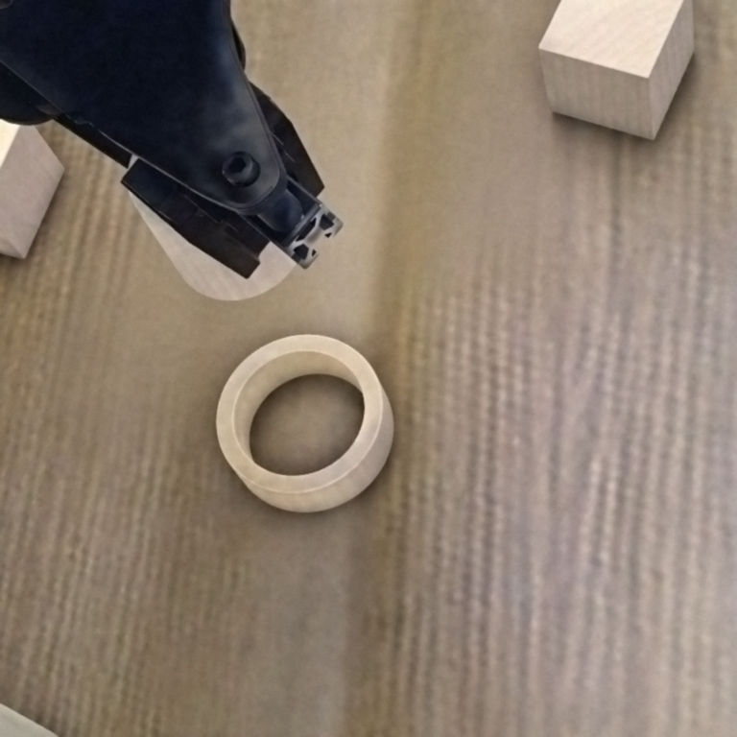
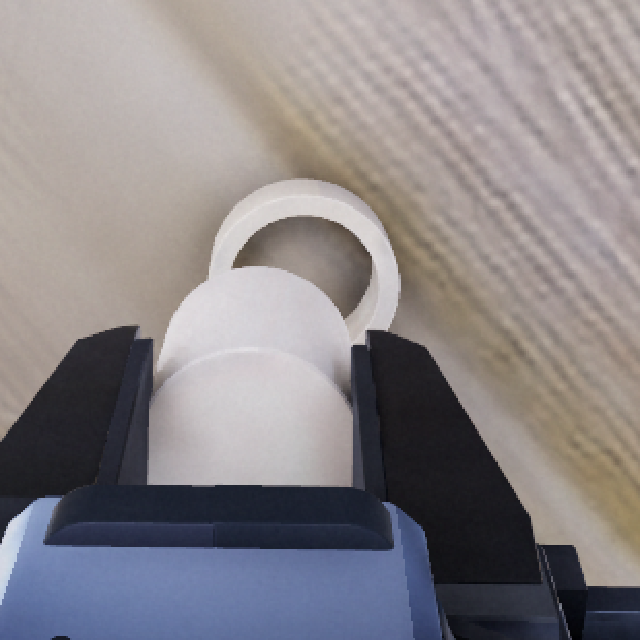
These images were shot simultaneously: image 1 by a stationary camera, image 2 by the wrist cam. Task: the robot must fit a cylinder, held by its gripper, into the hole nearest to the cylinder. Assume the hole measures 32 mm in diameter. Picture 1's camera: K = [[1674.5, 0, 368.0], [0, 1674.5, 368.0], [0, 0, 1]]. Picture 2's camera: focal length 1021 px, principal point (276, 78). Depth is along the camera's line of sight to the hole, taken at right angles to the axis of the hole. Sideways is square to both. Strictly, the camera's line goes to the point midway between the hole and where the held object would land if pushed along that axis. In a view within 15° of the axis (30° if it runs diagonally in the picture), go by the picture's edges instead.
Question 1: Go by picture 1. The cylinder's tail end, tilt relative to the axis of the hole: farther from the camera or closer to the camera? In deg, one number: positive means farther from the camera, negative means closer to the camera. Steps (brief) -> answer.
If it were straight, the cylinder would be seen about 32° from end-on
It's seen about 34° from end-on
Its tail end leans 34 - 32 = 2° farther from the camera, so its leading end points closer to the camera
=> 2
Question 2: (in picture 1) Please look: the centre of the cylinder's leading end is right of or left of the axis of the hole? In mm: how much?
Right, 8.7 mm
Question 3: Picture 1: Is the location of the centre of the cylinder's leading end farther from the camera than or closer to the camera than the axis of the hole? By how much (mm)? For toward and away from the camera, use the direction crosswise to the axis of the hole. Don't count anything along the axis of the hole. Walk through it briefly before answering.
Picture 1: leading end at (240, 240), hole at (298, 411)
Picture 2: leading end at (257, 356), hole at (303, 288)
Let g be the gap along the axis, d the offset away from picture 1's camera, and s the offset to the right in picture 1
s ≈ 8.7 mm
In picture 1 it looks 37.7 mm out along the axis: 0.44 g + 0.9 d - 0.02 s = 37.7
In picture 2 it looks 9.6 mm out along the axis: 0.35 g - 0.34 d - 0.87 s = 9.6
Solving: g = 61.0 mm, d = 12.3 mm
=> Farther, 12.3 mm
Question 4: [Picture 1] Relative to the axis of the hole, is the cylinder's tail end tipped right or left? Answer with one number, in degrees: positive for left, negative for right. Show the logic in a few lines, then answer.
Leading end at (240, 240)
10 mm back along its center line: (226, 216)
If it were straight, that would be at (227, 217)
The difference has a component of 0.0 px left
At about 4.8 px/mm, that's 0.0 / 4.8 = 0.0 mm
Its tail end leans asin(0.0 / 10) = 0° that way
=> 0
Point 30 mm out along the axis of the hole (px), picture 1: (266, 362)
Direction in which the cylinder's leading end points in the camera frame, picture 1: [0.21, 0.42, 0.88]
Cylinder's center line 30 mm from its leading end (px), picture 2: (249, 454)
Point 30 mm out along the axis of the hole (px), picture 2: (309, 345)
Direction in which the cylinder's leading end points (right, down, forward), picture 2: [0.02, -0.15, 0.99]
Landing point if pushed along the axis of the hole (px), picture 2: (261, 236)
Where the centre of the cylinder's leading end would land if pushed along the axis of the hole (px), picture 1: (306, 355)
